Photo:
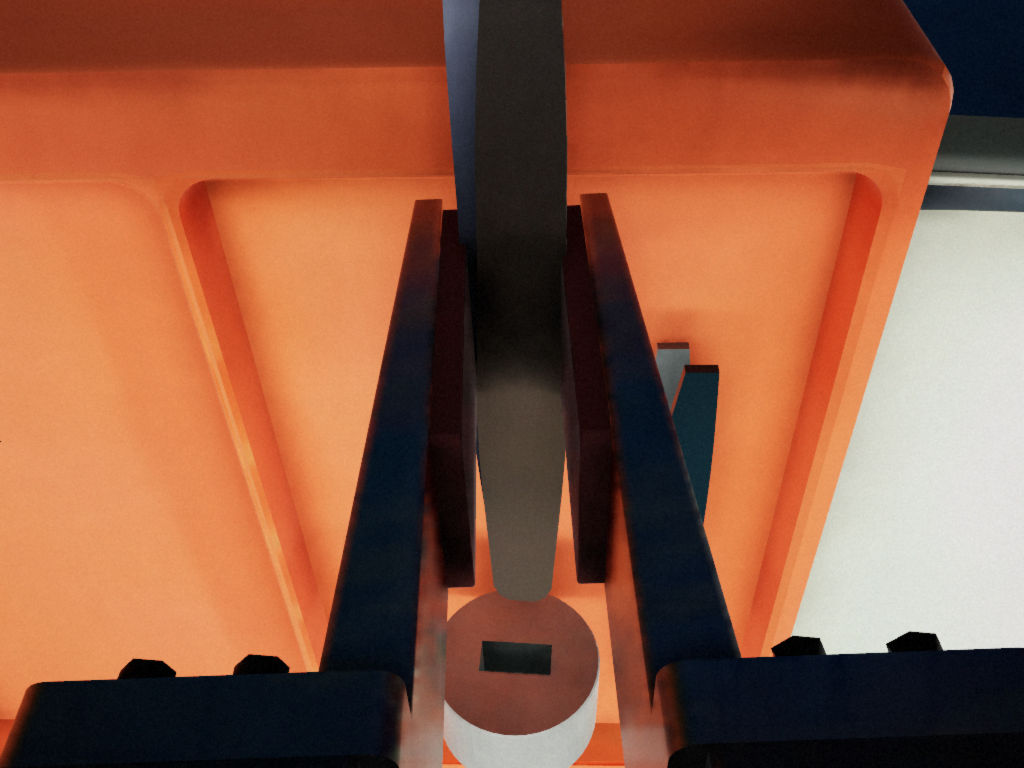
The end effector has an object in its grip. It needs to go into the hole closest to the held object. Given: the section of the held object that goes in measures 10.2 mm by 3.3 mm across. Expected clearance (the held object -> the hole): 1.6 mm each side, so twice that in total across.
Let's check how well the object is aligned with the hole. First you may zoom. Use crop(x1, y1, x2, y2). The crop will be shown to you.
crop(380, 450, 650, 720)
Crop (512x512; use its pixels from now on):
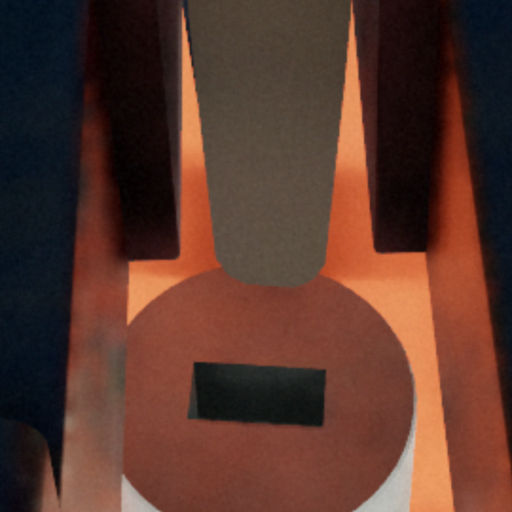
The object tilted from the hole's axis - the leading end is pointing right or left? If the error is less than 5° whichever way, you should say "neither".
neither
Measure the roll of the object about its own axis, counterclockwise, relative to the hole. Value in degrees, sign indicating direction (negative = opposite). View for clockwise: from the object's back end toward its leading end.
0
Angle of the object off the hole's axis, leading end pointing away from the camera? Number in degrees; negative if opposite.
2
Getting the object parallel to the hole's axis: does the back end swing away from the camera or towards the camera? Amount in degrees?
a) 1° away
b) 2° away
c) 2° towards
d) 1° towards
b
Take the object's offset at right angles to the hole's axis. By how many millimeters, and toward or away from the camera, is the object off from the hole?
1.5 mm toward the camera.
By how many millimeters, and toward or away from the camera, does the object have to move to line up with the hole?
1.5 mm away from the camera.
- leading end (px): (272, 270)
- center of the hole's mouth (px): (257, 393)
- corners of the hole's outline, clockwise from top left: (193, 361), (326, 368), (323, 426), (187, 418)
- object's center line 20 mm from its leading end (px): (267, 135)
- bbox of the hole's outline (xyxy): [187, 361, 326, 426]
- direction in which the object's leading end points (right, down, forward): [0.03, 0.71, 0.71]
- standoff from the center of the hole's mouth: 23.1 mm
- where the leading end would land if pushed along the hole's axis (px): (275, 406)
